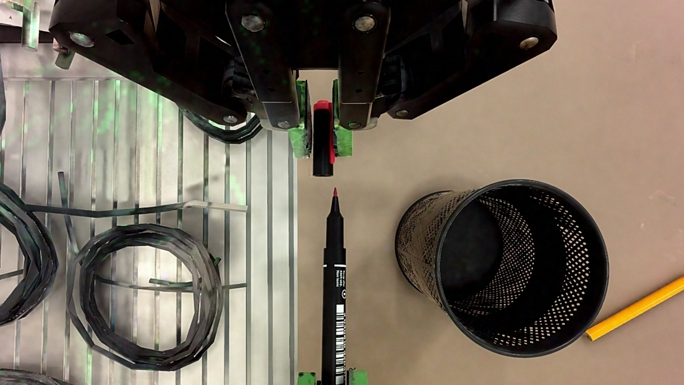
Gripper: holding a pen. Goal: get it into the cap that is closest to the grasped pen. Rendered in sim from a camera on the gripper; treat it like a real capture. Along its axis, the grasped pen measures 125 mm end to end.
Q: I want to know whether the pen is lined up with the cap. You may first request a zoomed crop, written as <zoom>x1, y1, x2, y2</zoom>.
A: <zoom>270, 160, 370, 260</zoom>
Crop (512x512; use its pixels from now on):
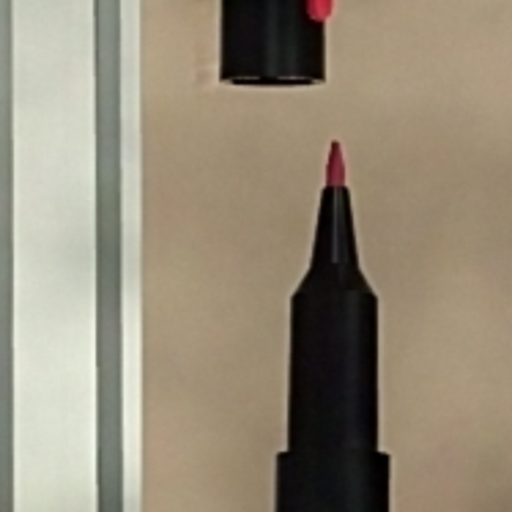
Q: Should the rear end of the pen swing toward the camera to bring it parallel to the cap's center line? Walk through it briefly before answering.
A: If it were straight, the pen would be seen about 87° from end-on
It's seen about 73° from end-on
Its rear end leans 87 - 73 = 14° toward the camera, so its leading end points away from the camera
So: No
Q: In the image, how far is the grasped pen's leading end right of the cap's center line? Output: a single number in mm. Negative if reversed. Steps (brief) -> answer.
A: Leading end at (336, 140), cap at (272, 82)
Gap along the axis ≈ 6.1 mm
Pushed straight in, it lands at (336, 78)
Its miss has a component of 63.6 px right
Scale that way ≈ 9.97 px/mm
Offset = 63.6 / 9.97 = 6.4 mm
So: 6.4
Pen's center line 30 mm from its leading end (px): (332, 444)
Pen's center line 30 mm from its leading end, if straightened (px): (335, 445)
